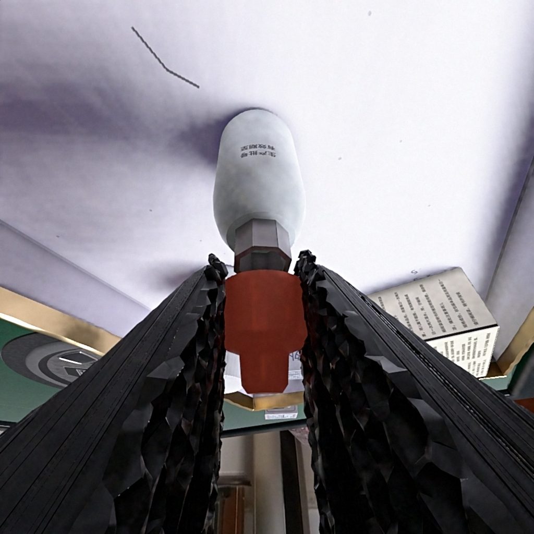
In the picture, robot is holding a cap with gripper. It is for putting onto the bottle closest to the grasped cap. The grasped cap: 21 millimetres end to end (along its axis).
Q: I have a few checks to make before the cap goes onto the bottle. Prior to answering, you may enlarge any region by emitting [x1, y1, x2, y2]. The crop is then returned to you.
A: [160, 210, 370, 420]
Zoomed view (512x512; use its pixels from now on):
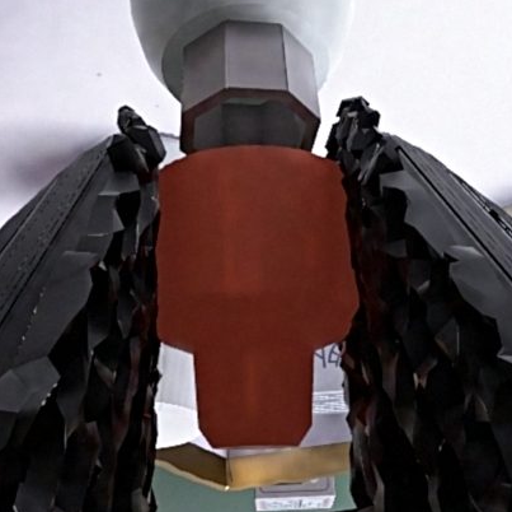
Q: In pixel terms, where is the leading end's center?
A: (250, 192)
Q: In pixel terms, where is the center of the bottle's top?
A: (248, 136)
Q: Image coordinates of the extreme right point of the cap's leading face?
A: (353, 189)
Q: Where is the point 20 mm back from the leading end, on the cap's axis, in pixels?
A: (255, 432)
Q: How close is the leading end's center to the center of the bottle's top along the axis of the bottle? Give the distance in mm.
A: 6.5 mm
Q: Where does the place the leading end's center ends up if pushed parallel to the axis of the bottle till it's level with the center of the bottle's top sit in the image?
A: (248, 137)
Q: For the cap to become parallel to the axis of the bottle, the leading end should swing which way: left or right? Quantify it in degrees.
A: left, 1 degree
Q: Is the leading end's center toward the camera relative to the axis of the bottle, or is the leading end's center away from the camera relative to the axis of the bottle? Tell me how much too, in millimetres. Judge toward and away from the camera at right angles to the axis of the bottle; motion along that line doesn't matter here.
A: away, 0.2 mm
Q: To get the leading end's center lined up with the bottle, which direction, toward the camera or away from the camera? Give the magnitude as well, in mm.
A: toward, 0.2 mm
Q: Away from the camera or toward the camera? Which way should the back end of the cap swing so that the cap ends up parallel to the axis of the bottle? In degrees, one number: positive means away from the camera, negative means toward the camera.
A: -11
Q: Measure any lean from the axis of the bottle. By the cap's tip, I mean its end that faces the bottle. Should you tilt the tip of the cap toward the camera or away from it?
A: away
